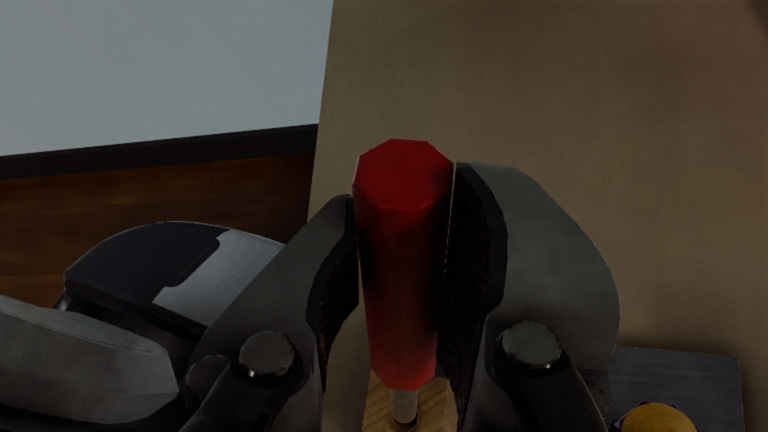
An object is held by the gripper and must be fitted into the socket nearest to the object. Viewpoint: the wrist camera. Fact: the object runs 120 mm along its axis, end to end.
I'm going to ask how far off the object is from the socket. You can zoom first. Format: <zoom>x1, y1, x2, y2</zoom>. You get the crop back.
<zoom>360, 302, 490, 432</zoom>
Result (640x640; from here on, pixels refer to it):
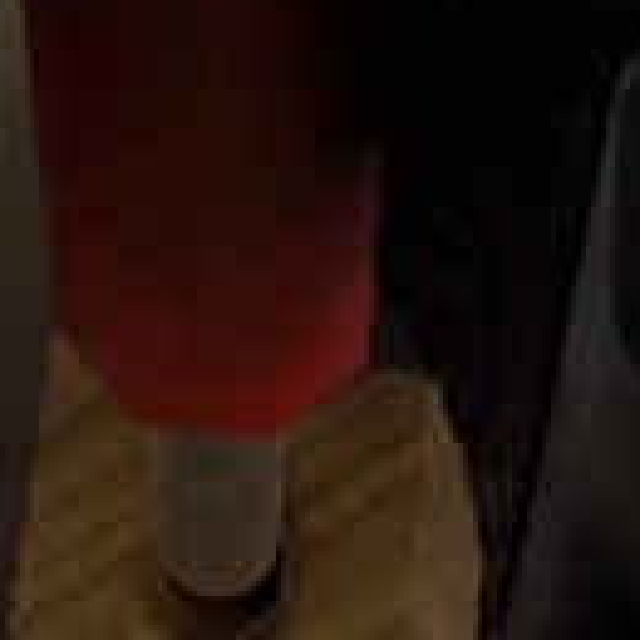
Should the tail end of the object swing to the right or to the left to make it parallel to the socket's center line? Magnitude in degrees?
left, 13°
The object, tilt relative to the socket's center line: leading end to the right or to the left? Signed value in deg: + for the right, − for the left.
-13
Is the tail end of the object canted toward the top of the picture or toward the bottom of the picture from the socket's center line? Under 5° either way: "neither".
up
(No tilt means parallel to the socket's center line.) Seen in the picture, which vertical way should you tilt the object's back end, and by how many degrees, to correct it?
Down, 14°
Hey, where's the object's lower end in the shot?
(217, 539)
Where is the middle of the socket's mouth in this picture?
(211, 558)
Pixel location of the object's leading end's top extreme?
(217, 480)
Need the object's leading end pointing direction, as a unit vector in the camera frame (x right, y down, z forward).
[0.03, 0.63, 0.78]
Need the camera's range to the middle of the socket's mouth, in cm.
22.2 cm
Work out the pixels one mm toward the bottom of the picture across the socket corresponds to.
14.2
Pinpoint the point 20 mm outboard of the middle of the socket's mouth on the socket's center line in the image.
(145, 530)
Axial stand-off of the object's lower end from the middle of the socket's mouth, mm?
Unclear when looking along the axis: probably 10 to 33 mm. A side view would help.
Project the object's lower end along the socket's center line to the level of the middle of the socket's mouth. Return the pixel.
(259, 558)
